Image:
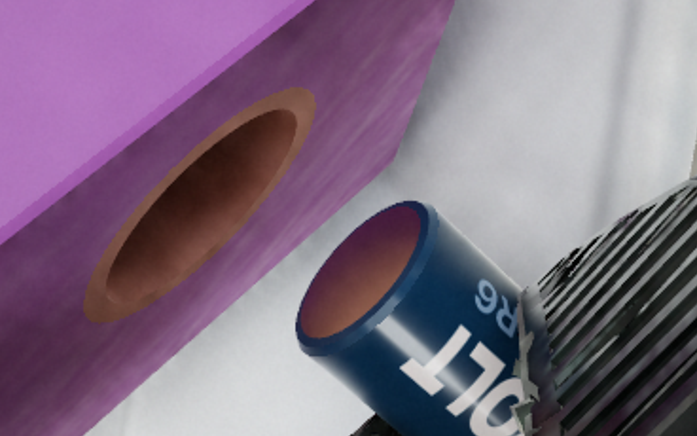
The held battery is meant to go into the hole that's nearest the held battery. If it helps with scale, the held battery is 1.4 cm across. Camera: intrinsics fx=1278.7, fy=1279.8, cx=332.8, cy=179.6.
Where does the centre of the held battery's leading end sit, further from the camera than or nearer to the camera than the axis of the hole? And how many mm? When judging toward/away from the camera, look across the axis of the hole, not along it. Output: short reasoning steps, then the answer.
Leading end at [358, 270], hole at [204, 207]
Gap along the axis ≈ 10.6 mm
Pushed straight in, it lands at [255, 172]
Its miss has a component of 11.5 px further from the camera
Scale that way ≈ 3.87 px/mm
Offset = 11.5 / 3.87 = 3.0 mm
Answer: further, 3.0 mm
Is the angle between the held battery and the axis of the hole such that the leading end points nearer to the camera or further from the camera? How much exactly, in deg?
nearer, 33°
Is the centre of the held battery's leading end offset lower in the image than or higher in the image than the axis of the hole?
higher
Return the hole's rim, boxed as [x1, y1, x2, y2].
[105, 109, 296, 303]
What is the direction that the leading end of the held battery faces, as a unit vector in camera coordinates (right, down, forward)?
[-0.70, -0.63, -0.34]
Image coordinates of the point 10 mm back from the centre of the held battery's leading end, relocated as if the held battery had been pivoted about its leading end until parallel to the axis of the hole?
[460, 367]
